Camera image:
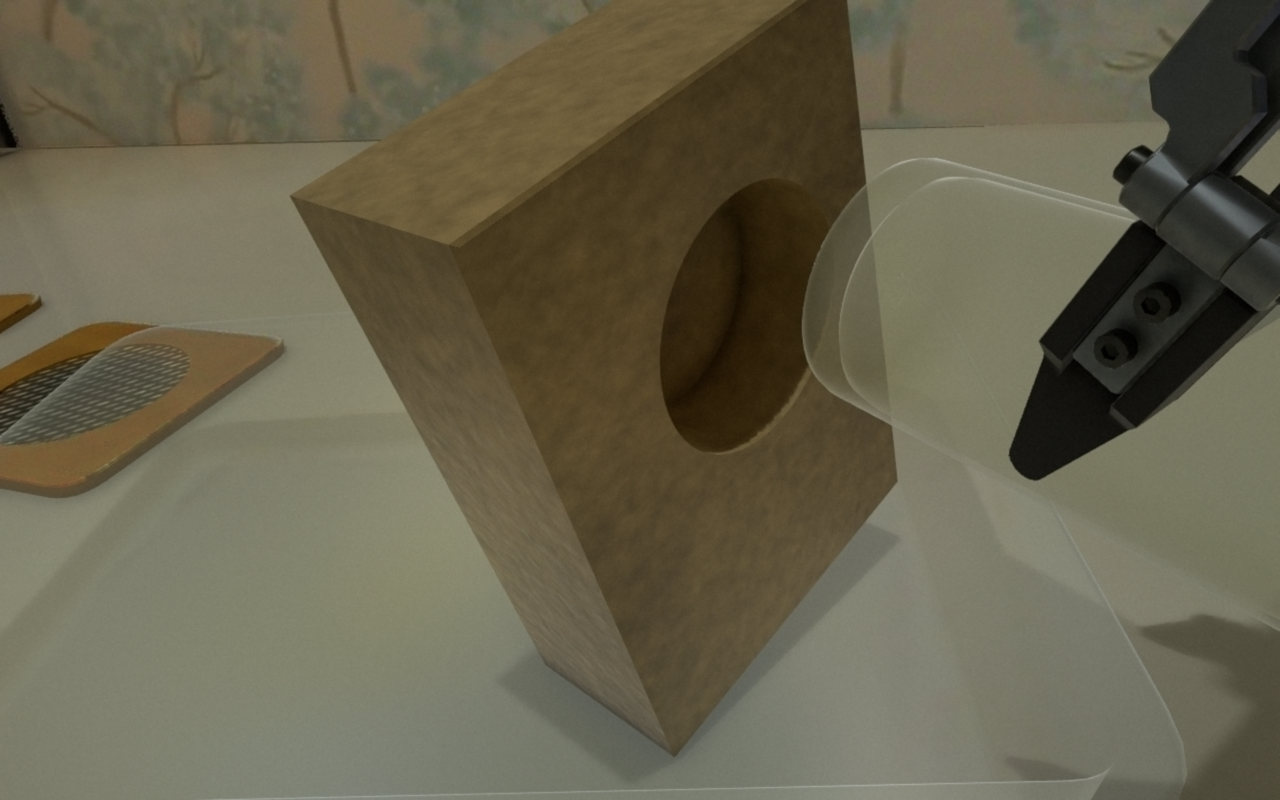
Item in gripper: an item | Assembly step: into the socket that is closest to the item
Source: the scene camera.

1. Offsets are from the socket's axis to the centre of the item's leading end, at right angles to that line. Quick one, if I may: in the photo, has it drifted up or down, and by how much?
Up, 18 mm
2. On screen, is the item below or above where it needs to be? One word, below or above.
above
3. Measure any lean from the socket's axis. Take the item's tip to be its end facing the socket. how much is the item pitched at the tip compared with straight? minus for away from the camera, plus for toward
-6°
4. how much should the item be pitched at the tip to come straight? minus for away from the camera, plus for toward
+6°
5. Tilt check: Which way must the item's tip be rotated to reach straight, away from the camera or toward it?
The tip must be rotated 6° toward the camera.
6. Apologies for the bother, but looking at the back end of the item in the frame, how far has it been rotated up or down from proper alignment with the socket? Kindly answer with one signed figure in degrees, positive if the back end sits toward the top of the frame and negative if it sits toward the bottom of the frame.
-7°
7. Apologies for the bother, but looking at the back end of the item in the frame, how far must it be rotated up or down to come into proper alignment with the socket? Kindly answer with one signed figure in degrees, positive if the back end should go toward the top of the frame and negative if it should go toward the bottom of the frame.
+7°
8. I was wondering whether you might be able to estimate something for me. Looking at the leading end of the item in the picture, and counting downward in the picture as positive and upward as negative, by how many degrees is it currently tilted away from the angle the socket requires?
-7°
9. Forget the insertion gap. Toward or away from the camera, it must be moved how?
Toward the camera
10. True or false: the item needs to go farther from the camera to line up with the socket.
False
